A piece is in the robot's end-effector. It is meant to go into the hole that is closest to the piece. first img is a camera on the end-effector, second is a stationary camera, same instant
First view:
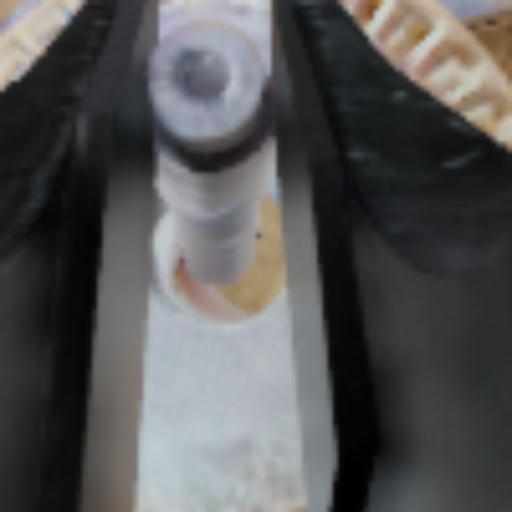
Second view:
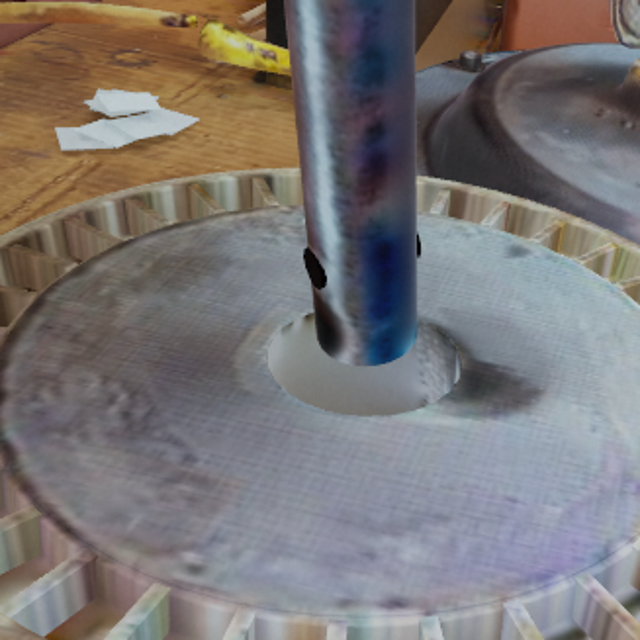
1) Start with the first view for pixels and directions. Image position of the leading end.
(218, 247)
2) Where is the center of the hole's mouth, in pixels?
(221, 250)
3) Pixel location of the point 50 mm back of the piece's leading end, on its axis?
(214, 196)
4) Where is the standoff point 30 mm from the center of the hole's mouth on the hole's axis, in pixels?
(199, 246)
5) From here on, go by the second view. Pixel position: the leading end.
(367, 333)
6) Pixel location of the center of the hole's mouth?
(365, 357)
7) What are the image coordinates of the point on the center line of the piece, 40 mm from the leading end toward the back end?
(353, 68)
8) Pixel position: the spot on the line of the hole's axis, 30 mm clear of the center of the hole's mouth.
(376, 161)
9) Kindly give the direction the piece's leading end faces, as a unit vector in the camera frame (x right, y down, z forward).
[-0.07, 0.71, 0.70]
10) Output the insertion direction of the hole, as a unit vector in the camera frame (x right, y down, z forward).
[-0.14, 0.80, 0.58]
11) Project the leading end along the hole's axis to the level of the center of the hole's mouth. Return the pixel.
(365, 358)
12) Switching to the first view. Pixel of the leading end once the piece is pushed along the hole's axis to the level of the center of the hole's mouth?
(221, 248)
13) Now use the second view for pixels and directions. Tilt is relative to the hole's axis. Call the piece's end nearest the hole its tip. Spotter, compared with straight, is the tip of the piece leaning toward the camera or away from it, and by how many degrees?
Away from the camera, 8.3°
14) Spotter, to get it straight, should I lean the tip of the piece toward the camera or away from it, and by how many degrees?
Toward the camera, 8.3°
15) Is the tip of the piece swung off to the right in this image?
Yes.
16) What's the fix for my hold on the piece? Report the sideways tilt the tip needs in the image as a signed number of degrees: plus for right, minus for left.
-4.6°
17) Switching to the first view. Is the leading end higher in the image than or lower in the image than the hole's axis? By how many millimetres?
0 mm
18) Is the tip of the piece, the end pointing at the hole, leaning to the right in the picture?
No
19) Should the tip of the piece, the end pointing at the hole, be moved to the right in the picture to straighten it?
Yes
